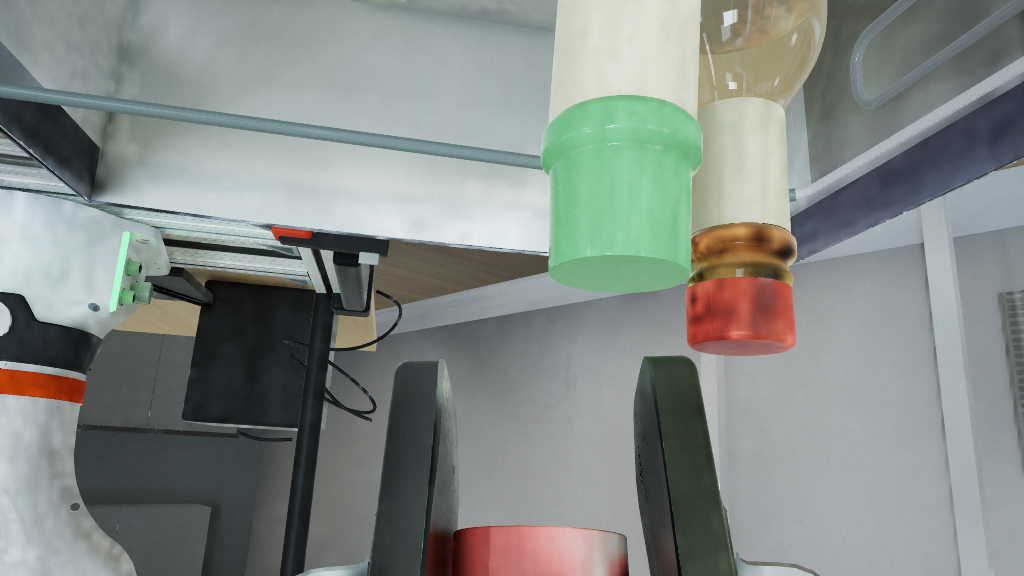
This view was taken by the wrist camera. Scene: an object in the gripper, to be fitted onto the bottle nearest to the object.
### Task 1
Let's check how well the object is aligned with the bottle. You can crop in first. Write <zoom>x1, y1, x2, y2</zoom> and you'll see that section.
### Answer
<zoom>260, 86, 750, 576</zoom>
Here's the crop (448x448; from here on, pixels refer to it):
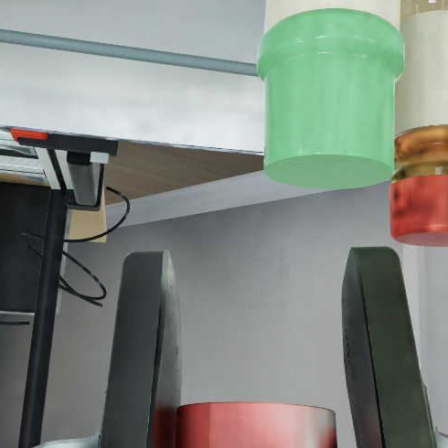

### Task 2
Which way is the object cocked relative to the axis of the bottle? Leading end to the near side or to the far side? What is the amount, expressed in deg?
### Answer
Far side, 11°

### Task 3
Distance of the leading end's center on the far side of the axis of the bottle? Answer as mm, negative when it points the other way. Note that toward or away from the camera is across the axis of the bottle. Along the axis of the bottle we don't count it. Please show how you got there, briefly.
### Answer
Leading end at (255, 410), bottle at (327, 174)
Gap along the axis ≈ 37.7 mm
Pushed straight on, it lands at (263, 175)
Its miss has a component of 3.2 px to the far side
Scale that way ≈ 1.6 px/mm
Offset = 3.2 / 1.6 = 2.0 mm
Answer: 2.0

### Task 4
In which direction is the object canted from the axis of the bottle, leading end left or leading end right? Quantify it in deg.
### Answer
Left, 2°

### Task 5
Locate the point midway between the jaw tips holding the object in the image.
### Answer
(260, 274)

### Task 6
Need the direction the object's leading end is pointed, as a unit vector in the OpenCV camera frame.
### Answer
[0.03, -0.90, 0.43]
